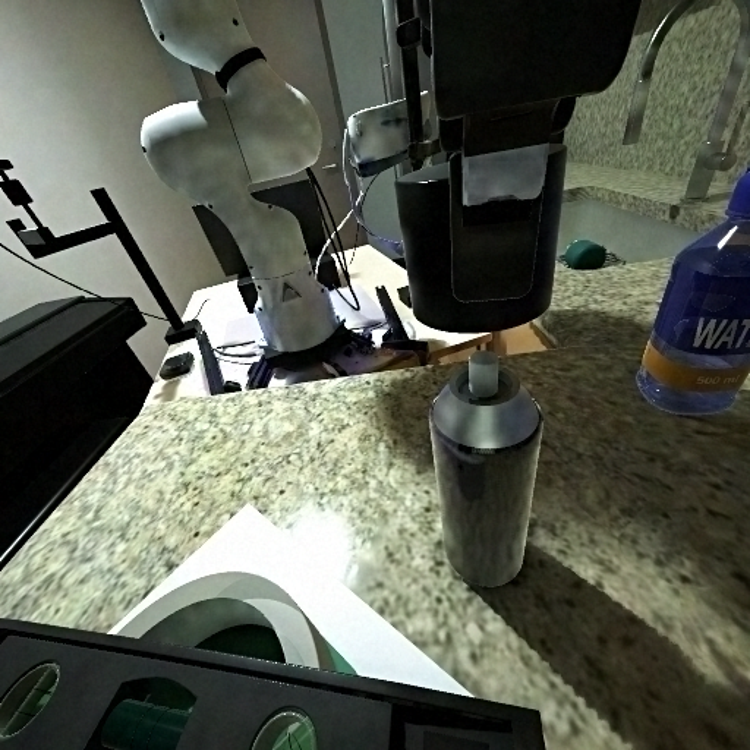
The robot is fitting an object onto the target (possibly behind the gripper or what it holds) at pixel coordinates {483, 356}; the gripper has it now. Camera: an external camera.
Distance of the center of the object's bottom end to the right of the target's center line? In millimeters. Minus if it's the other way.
-2.2
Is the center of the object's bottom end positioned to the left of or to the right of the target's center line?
left
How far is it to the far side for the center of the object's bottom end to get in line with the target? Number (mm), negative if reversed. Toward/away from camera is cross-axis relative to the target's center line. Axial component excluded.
-4.8
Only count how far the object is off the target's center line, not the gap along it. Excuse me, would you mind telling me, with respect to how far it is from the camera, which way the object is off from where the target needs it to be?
Too far from the camera
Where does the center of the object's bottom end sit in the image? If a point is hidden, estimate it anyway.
[477, 301]
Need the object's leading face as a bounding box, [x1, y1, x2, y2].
[412, 276, 551, 334]
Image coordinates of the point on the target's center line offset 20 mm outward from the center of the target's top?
[483, 313]
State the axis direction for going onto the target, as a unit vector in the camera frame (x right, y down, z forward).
[0.18, 0.80, 0.57]
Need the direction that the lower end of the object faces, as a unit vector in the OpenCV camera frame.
[0.19, 0.80, 0.56]
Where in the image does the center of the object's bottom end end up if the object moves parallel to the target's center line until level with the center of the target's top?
[478, 350]
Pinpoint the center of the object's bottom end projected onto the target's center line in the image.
[483, 306]
